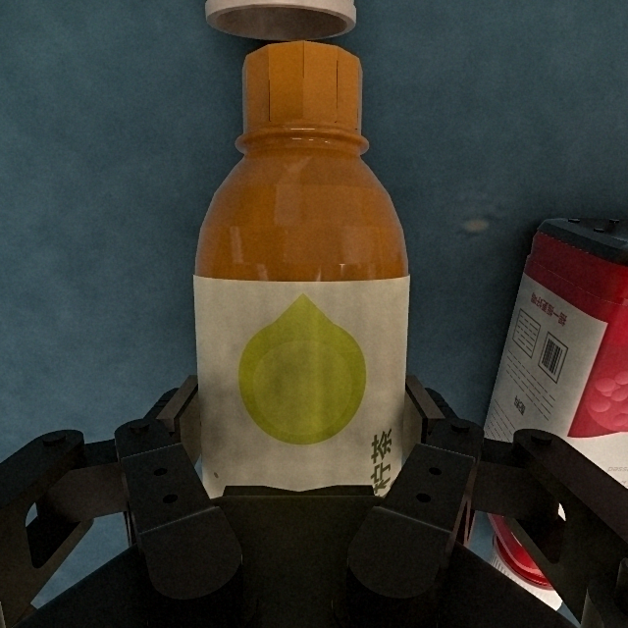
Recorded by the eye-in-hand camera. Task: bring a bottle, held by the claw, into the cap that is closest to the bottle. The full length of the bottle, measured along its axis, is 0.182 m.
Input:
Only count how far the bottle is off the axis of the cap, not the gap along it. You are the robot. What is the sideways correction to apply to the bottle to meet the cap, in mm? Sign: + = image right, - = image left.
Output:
-6 mm
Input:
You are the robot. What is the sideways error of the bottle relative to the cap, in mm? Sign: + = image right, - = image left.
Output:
+6 mm
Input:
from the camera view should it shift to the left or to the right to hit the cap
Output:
to the left
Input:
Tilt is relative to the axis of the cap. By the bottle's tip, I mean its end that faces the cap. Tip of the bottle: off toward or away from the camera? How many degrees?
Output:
Away, 14°
